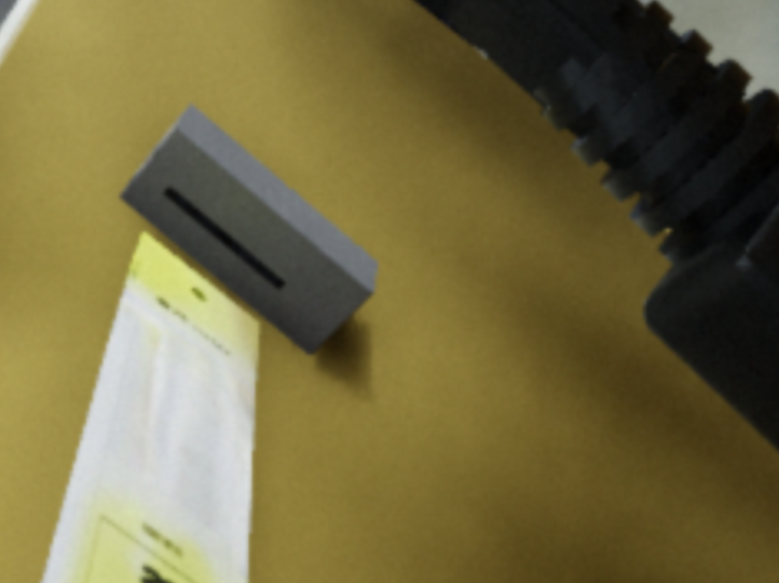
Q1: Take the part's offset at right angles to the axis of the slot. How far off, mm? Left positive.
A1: 1.7 mm

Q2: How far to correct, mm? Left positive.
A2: -1.7 mm

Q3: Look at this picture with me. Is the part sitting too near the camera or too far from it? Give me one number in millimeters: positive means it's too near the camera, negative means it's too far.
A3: -7.3 mm

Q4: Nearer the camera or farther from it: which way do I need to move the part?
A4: Nearer the camera.

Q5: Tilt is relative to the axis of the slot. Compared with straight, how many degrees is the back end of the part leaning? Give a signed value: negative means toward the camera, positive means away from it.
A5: -3°

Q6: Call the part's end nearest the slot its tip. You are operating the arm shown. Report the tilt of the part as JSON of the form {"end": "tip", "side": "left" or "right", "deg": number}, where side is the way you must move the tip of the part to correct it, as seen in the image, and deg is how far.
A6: {"end": "tip", "side": "right", "deg": 5}
